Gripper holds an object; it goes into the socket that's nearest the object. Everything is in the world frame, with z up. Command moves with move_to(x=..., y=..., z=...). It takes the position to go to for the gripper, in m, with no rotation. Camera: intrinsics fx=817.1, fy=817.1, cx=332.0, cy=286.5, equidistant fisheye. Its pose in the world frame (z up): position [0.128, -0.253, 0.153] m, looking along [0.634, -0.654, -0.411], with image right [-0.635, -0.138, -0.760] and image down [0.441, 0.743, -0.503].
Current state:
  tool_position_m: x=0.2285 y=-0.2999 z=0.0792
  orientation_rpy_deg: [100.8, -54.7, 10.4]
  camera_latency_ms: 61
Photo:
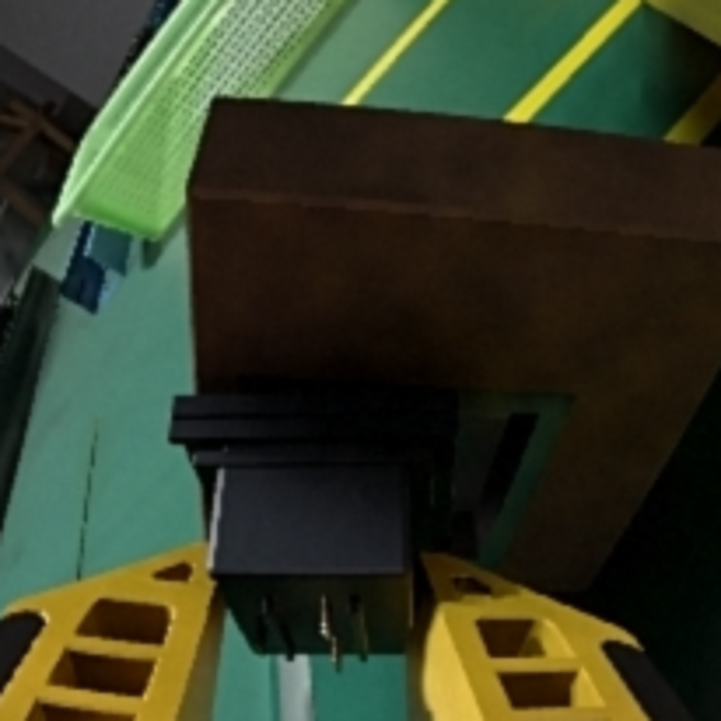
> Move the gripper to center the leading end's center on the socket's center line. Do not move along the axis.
move_to(x=0.2305, y=-0.2995, z=0.0625)
